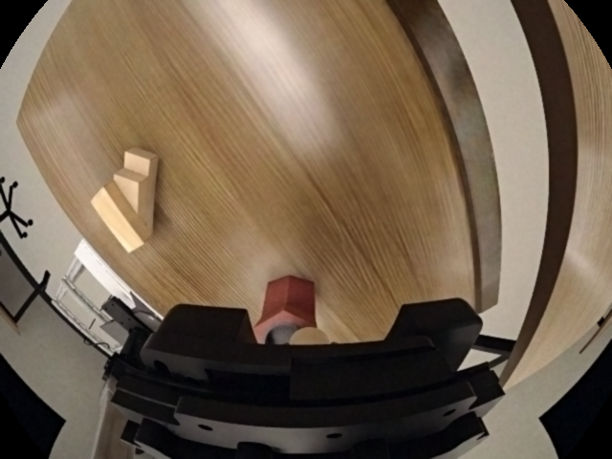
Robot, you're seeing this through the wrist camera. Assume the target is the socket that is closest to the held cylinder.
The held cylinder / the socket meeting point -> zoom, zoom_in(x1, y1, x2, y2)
zoom_in(230, 250, 400, 420)
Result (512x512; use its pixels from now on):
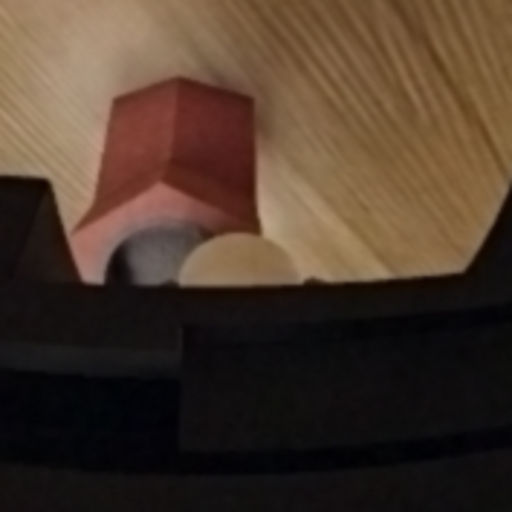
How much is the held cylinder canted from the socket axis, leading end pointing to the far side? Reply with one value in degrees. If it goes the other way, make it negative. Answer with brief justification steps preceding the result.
If it were straight, the held cylinder would be seen about 20° from end-on
It's seen about 28° from end-on
Its back end leans 28 - 20 = 8° to the far side, so its leading end points to the near side
So: -8
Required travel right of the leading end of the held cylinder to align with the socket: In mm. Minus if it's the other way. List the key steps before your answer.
Leading end at [239, 286], socket at [168, 285]
Gap along the axis ≈ 12.5 mm
Pushed straight in, it lands at [238, 270]
Its miss has a component of 69.3 px right
Scale that way ≈ 3.94 px/mm
Offset = 69.3 / 3.94 = 17.6 mm
So: -17.6
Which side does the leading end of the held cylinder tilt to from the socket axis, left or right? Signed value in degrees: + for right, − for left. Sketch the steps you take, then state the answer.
Leading end at [239, 286]
10 mm back along its center line: [241, 306]
If it were straight, that would be at [241, 301]
The difference has a component of 0.6 px right
At about 4.46 px/mm, that's 0.6 / 4.46 = 0.1 mm
Its back end leans asin(0.1 / 10) = 1° that way, so its leading end points left
So: -1
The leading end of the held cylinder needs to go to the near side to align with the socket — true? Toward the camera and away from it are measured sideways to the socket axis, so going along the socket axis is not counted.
no
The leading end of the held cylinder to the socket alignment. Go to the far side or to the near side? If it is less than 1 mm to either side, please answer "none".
far side
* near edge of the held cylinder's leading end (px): [244, 231]
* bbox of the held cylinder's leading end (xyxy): [178, 232, 300, 336]
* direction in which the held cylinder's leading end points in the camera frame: [-0.02, 0.00, 1.00]
